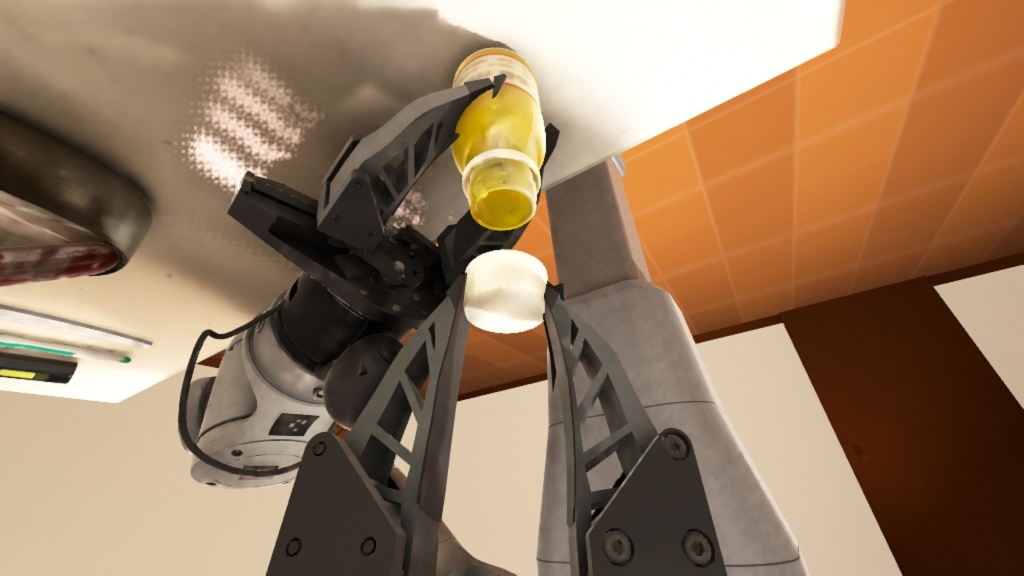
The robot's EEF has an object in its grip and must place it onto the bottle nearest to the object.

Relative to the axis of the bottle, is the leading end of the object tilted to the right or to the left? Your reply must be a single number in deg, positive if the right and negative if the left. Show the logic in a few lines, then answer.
Leading end at x=506, y=276
10 mm back along its center line: x=505, y=298
If it were straight, that would be at x=507, y=299
The difference has a component of 1.8 px to the left
At about 2.71 px/mm, that's 1.8 / 2.71 = 0.7 mm
Its tail end leans asin(0.7 / 10) = 4° that way, so its leading end points to the right
So: +4

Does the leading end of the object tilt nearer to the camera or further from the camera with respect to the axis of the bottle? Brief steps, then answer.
If it were straight, the object would be seen about 58° from end-on
It's seen about 52° from end-on
Its tail end leans 58 - 52 = 6° nearer to the camera, so its leading end points further from the camera
So: Further

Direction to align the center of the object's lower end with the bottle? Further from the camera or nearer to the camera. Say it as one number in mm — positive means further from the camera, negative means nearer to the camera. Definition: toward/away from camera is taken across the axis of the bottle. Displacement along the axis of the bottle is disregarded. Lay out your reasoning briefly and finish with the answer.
Leading end at x=506, y=276, bottle at x=501, y=210
Gap along the axis ≈ 23.7 mm
Pushed straight on, it lands at x=502, y=228
Its miss has a component of 18.3 px further from the camera
Scale that way ≈ 1.64 px/mm
Offset = 18.3 / 1.64 = 11.2 mm
So: -11.2
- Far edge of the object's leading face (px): x=507, y=299
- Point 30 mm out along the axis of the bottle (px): x=506, y=275
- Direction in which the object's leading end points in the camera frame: [0.00, -0.80, 0.59]
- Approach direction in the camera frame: [-0.07, -0.86, 0.50]
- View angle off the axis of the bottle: 48°
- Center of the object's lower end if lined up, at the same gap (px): x=505, y=260
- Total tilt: 8°
